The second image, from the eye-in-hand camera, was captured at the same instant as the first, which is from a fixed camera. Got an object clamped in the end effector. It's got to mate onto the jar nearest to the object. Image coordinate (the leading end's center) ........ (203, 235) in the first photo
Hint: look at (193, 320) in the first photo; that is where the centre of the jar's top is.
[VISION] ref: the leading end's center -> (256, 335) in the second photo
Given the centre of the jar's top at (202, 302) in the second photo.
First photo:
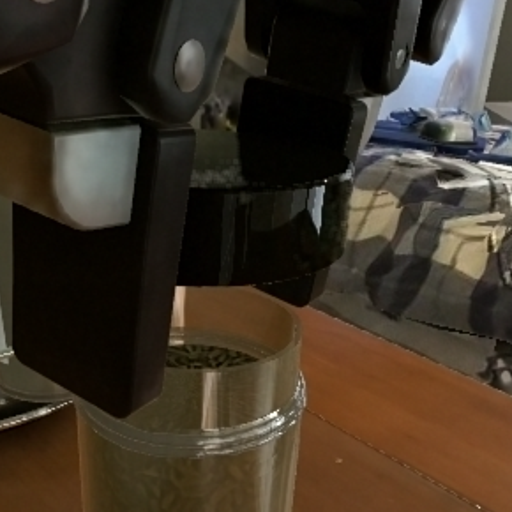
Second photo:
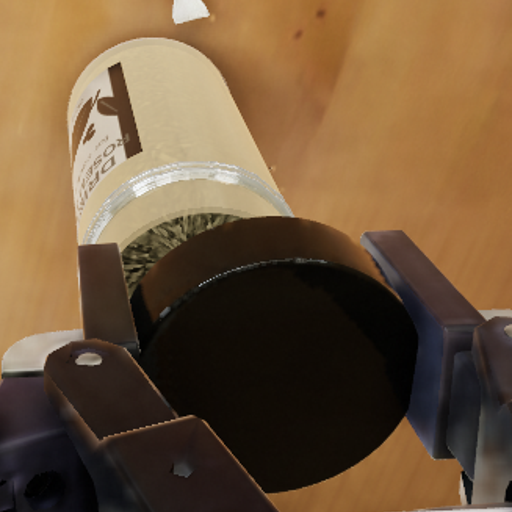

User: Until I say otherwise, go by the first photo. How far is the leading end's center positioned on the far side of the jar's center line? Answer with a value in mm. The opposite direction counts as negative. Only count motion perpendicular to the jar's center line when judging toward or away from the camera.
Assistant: -8
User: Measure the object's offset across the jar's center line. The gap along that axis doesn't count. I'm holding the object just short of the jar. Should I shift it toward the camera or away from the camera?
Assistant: I should shift it away from the camera.
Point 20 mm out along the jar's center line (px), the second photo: (221, 372)
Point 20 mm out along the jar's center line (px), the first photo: (196, 210)
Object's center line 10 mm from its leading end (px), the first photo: (204, 170)
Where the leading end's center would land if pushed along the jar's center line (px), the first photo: (200, 339)
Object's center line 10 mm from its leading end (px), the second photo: (271, 375)
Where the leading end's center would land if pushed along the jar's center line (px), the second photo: (234, 274)
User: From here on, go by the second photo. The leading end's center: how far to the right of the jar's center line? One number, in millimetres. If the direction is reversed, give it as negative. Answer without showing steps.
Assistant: +7
